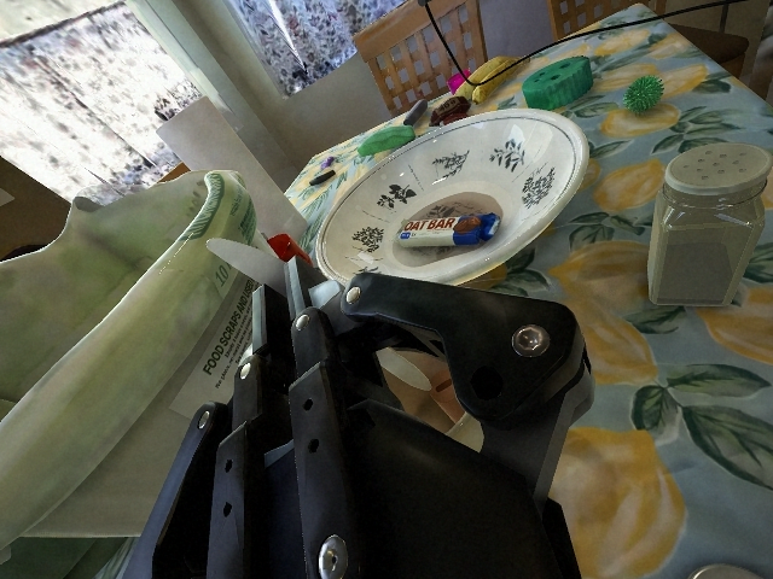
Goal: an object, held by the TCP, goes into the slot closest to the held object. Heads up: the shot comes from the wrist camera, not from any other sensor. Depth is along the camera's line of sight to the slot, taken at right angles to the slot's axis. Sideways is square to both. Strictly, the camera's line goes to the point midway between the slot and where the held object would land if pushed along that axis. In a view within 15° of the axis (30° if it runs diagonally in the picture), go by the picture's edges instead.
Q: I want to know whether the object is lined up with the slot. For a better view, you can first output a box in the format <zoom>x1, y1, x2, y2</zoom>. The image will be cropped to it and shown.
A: <zoom>380, 320, 510, 450</zoom>
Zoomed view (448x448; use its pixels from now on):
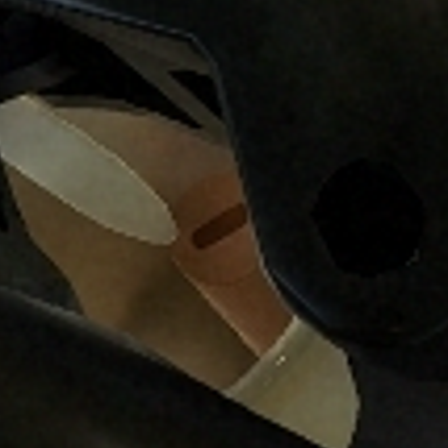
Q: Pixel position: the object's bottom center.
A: [173, 238]
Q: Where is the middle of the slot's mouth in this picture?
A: [222, 225]
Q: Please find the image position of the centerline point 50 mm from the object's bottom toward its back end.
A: [22, 130]
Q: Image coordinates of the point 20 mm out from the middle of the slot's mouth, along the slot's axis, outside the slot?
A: [184, 178]
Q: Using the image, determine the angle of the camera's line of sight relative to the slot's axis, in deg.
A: 32°
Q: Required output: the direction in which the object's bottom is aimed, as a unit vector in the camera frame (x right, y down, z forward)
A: [0.58, 0.55, 0.59]
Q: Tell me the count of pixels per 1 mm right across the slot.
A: 5.1
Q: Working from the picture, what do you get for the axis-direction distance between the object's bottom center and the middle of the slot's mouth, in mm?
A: 4.4 mm
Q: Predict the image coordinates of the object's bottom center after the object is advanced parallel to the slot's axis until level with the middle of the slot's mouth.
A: [181, 247]
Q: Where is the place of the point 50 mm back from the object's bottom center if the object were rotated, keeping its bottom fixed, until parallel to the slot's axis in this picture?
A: [59, 108]
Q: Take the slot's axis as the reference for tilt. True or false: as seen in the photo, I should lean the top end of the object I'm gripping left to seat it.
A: False
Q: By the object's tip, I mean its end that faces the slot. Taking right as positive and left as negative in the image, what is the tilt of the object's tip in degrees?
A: 8°
